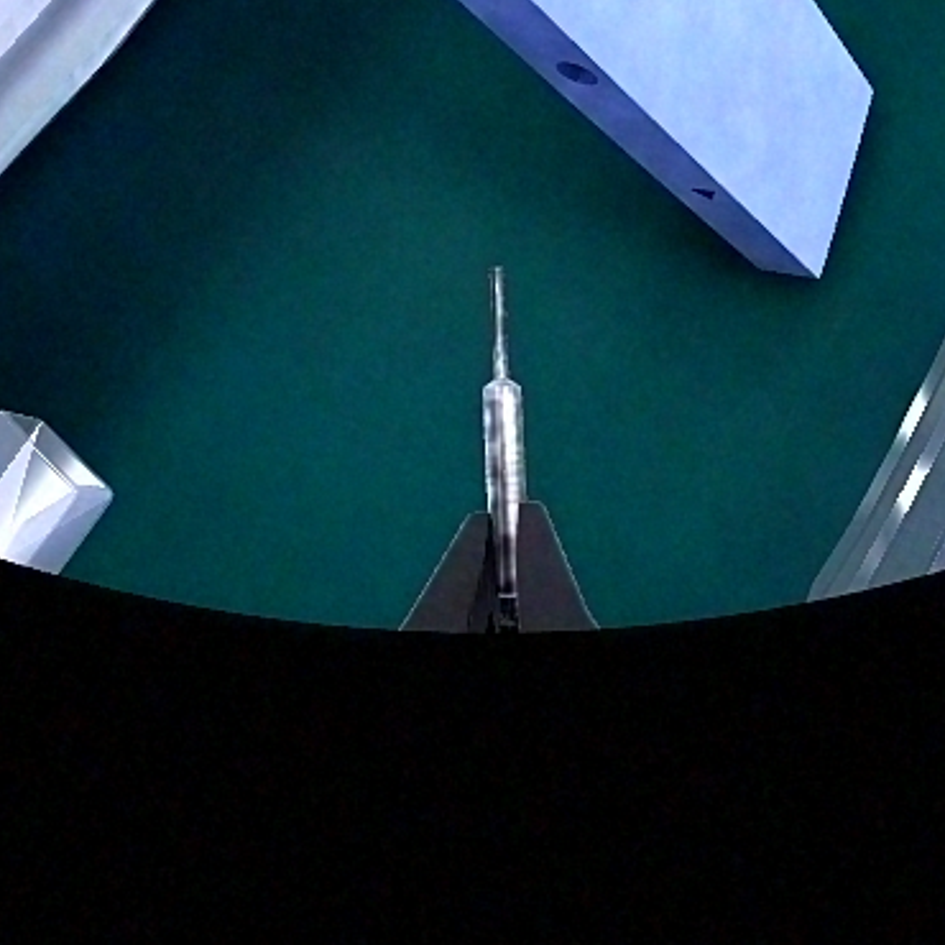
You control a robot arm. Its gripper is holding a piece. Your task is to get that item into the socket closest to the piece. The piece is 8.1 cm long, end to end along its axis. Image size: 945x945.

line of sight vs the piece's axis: 80 degrees
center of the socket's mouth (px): (576, 73)
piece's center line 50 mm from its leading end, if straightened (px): (369, 559)
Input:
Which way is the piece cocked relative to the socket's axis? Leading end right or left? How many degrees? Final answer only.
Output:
left, 25 degrees
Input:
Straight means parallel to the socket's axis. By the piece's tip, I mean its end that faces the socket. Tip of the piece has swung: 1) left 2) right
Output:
1
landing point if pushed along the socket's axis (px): (577, 74)
